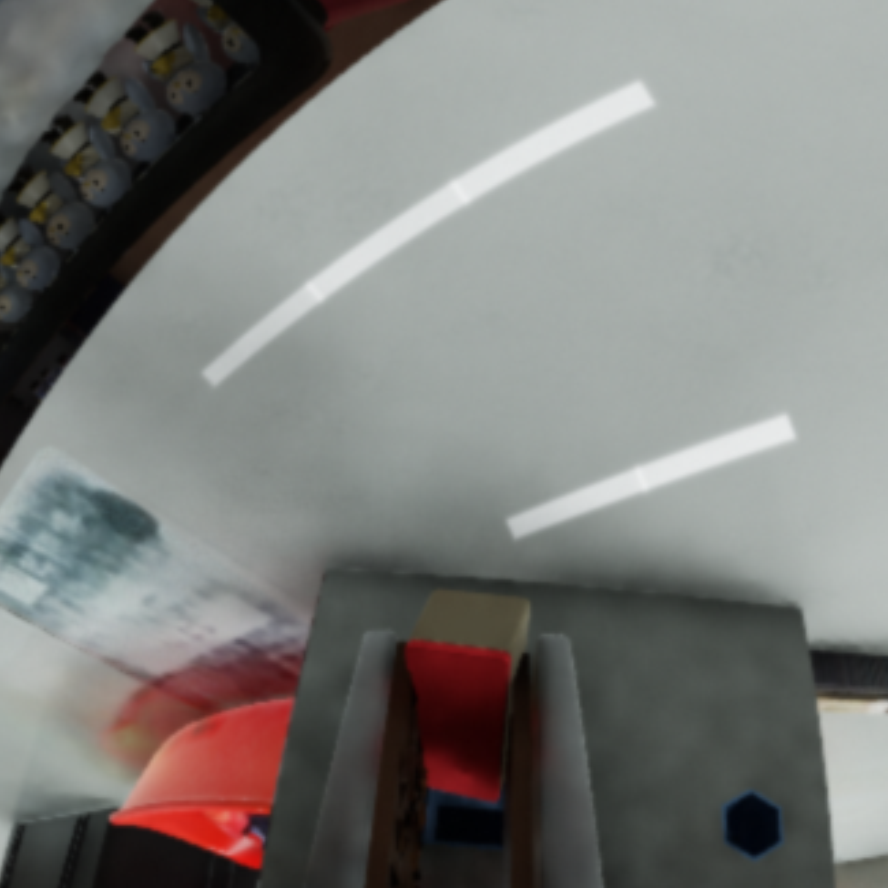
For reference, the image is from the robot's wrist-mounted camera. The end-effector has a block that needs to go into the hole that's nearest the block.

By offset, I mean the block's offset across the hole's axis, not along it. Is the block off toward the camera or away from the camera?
away from the camera
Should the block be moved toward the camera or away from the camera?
toward the camera
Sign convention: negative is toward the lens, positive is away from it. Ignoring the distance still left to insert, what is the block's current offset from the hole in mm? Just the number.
3
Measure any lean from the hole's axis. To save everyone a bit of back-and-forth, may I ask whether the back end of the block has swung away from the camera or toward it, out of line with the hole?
Away
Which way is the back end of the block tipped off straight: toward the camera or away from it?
The back end is tipped away from the camera.
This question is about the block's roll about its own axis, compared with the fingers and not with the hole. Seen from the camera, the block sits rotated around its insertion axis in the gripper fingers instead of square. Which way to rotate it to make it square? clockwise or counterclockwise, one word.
counterclockwise
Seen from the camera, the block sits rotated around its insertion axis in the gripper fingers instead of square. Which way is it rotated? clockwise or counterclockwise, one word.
clockwise
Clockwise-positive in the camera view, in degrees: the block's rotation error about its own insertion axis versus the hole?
12°
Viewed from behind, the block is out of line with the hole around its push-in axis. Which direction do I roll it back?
Counterclockwise
